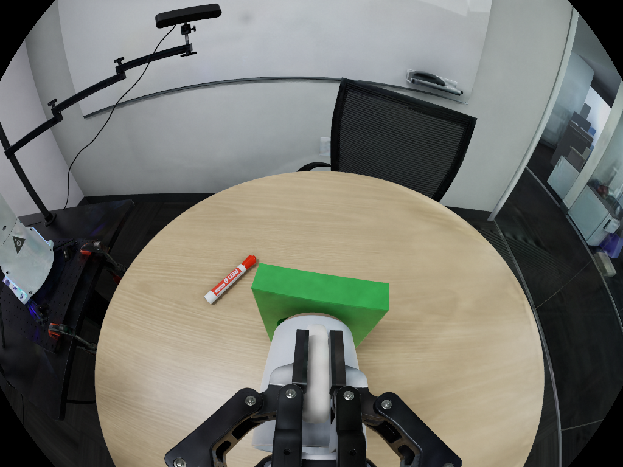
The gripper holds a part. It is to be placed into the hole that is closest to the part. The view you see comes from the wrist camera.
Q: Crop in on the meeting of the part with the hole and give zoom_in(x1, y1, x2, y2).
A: zoom_in(180, 187, 460, 467)
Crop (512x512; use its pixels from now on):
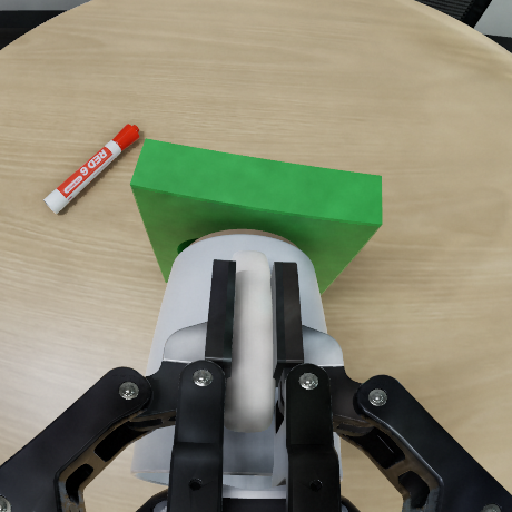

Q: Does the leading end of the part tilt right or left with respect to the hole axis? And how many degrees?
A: 6 deg left

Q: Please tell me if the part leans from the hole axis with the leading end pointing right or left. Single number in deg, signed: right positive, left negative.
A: -6

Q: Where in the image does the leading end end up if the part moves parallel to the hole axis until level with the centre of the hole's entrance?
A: (246, 247)

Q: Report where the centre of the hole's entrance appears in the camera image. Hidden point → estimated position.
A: (240, 262)

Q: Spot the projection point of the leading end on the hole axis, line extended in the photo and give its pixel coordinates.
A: (237, 280)

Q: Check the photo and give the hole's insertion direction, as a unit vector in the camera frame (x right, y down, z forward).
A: [0.16, -0.74, 0.66]

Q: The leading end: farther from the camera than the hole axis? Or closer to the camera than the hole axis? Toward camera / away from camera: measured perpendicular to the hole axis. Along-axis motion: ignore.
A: Closer

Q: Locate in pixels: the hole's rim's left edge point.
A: (177, 251)

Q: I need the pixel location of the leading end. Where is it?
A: (243, 266)

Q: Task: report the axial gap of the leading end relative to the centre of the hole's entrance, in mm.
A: 12.2

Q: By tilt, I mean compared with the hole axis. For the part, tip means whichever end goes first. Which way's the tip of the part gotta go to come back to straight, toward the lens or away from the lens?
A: Toward
